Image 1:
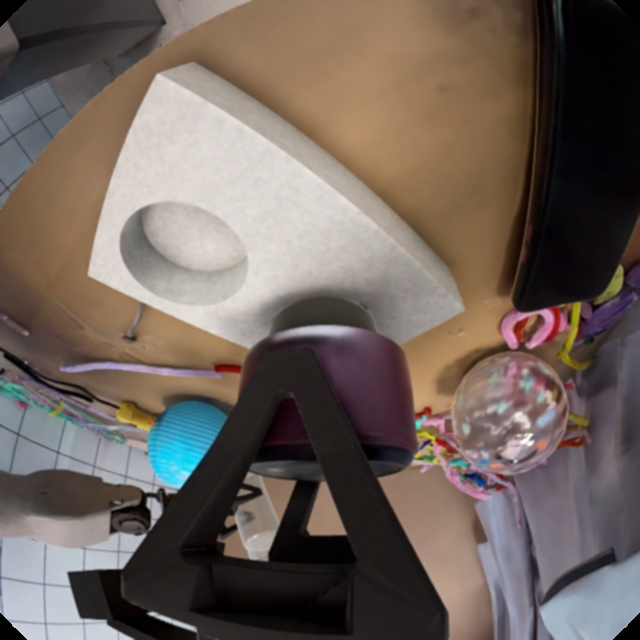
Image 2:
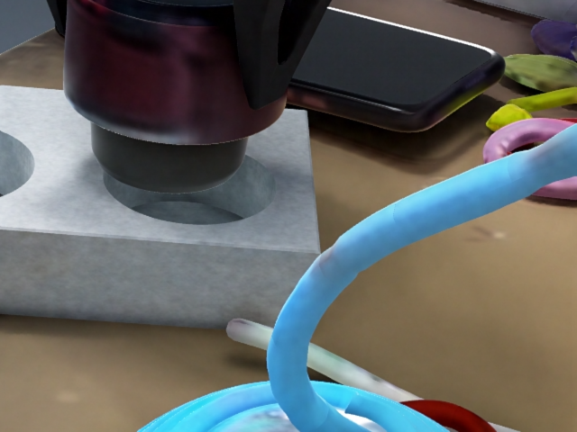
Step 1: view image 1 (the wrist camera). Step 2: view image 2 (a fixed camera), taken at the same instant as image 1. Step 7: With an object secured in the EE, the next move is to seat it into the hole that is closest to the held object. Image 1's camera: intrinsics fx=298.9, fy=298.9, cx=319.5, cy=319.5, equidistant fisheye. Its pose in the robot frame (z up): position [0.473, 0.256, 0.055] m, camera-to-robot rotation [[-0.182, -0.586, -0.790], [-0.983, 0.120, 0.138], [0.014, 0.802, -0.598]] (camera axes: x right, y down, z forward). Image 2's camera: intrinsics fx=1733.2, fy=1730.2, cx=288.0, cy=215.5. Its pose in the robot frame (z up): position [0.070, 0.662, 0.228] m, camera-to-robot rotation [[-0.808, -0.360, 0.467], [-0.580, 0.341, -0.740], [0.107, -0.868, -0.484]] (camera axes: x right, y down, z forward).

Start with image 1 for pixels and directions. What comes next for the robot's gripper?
Shift the object 10 mm further from the camera. Then push it straight in.
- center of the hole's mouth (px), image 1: (324, 333)
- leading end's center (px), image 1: (323, 327)
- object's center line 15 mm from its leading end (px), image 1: (323, 355)
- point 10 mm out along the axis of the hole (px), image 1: (324, 351)
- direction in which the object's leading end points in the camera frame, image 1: [0.00, -0.80, 0.59]
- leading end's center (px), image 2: (167, 159)
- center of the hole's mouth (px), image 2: (190, 180)
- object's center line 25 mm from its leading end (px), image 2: (172, 88)
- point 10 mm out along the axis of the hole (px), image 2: (192, 152)
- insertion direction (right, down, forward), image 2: [-0.11, 0.87, 0.48]
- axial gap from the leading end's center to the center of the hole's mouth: 3 mm
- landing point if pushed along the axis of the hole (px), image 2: (166, 168)
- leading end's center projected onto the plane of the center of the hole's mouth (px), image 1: (322, 321)
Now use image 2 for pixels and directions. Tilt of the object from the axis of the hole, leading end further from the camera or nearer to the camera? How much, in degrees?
0.8 deg further
